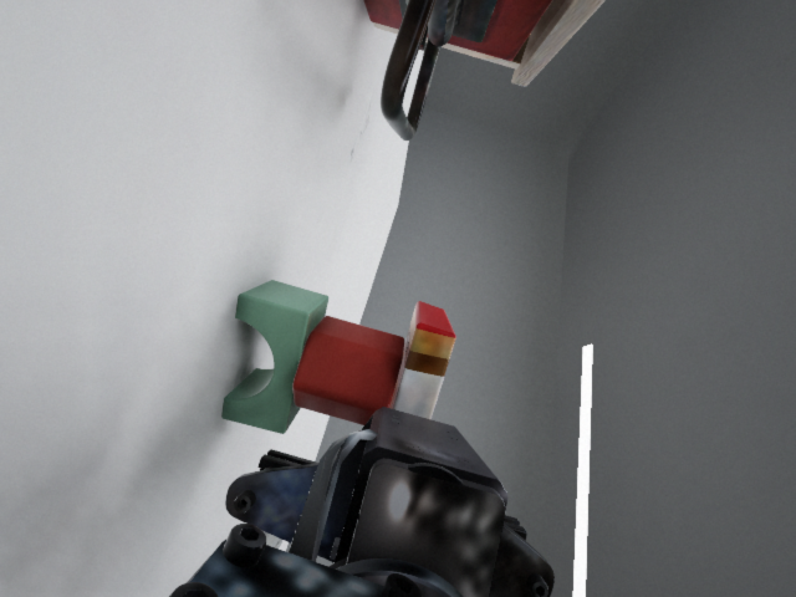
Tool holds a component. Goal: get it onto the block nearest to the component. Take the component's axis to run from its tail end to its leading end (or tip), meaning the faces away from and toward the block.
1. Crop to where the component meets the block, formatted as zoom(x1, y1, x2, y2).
zoom(170, 270, 490, 590)
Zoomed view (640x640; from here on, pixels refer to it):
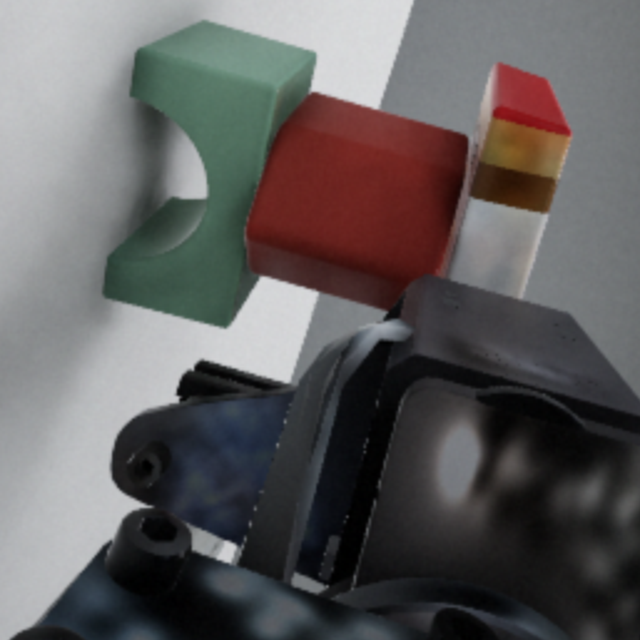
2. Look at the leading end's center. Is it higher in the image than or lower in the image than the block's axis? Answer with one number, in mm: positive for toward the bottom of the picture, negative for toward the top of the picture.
0.2
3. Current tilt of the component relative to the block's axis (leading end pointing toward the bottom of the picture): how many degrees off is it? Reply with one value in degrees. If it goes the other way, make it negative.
0
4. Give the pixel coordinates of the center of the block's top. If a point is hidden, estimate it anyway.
(447, 224)
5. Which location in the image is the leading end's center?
(450, 225)
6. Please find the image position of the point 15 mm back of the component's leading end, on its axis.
(510, 242)
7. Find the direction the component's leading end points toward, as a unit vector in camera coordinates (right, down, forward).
[-0.96, -0.26, 0.01]
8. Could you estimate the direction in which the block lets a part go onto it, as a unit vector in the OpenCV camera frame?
[-0.96, -0.27, 0.00]
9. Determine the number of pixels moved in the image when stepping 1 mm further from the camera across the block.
0.3
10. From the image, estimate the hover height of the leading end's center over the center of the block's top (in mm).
1.1 mm
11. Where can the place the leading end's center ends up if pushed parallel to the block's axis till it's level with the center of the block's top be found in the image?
(446, 224)
